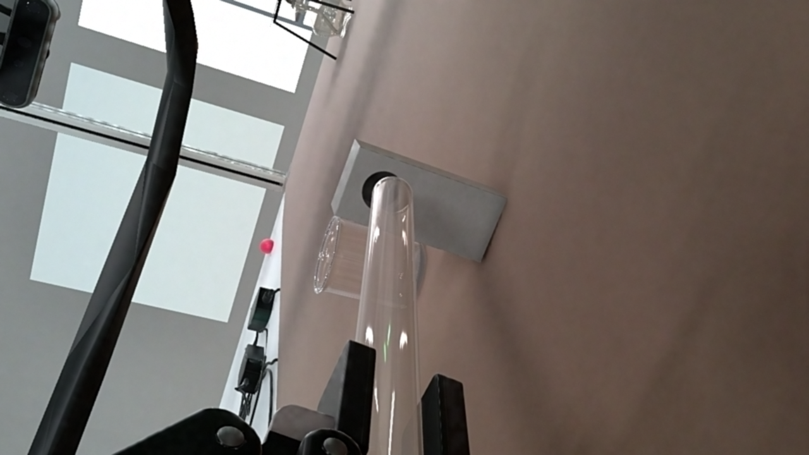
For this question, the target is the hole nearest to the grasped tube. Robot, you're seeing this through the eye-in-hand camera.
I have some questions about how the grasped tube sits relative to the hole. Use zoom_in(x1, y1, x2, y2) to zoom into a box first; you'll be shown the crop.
zoom_in(320, 160, 440, 280)
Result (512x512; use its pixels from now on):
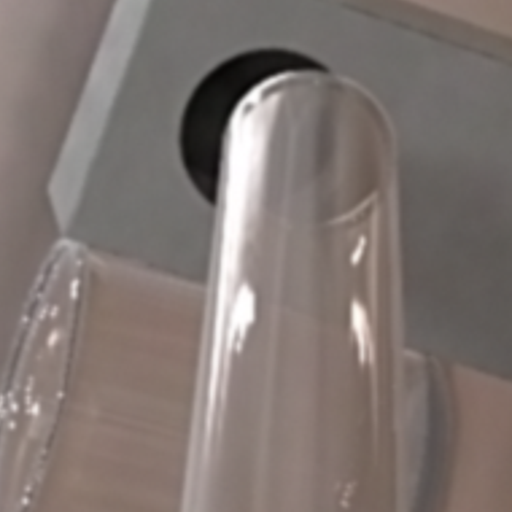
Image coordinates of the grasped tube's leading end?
[309, 152]
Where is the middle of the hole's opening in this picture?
[268, 136]
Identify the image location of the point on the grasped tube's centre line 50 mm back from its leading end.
[302, 347]
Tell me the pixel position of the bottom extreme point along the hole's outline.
[269, 222]
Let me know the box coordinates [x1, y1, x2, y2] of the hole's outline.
[179, 48, 356, 221]
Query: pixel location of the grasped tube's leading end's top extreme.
[309, 69]
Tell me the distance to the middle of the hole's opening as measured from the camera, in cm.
31.1 cm
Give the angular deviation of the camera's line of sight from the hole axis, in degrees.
16.5°
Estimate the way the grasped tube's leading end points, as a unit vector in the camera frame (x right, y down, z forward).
[0.00, -0.39, 0.92]
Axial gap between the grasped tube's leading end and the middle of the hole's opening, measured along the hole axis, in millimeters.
9 mm
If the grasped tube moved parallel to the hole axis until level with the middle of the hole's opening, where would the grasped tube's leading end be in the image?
[296, 131]
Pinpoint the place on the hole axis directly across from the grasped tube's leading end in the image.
[280, 156]
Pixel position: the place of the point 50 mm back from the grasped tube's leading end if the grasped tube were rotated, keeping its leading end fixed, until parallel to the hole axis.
[402, 293]
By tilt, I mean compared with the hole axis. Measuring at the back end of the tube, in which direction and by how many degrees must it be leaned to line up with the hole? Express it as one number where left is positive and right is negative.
-10.1°
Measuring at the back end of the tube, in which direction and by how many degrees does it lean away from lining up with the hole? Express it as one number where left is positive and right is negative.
+10.1°
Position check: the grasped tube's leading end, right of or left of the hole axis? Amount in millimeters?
Right, 3 mm
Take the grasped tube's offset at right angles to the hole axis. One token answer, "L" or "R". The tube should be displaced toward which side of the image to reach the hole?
L
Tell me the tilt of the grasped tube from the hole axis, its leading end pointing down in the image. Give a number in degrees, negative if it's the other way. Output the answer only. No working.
-5.5
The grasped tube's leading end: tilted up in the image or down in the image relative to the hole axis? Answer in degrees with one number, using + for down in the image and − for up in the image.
-5.5
